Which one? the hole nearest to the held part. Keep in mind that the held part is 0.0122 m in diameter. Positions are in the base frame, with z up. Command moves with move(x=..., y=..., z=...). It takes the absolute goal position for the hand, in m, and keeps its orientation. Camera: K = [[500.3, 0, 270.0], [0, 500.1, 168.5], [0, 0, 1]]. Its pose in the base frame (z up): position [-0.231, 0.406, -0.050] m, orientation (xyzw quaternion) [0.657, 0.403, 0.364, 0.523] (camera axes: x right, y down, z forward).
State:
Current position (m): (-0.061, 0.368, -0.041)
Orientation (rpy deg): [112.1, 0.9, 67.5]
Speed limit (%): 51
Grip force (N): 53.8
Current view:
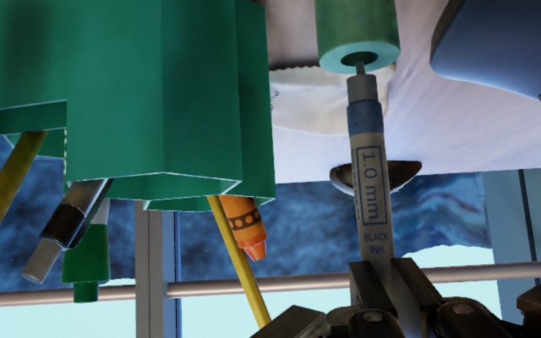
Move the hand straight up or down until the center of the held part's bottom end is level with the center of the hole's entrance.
move(x=-0.061, y=0.368, z=-0.043)

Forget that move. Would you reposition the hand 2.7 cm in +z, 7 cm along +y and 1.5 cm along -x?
move(x=-0.076, y=0.438, z=-0.014)
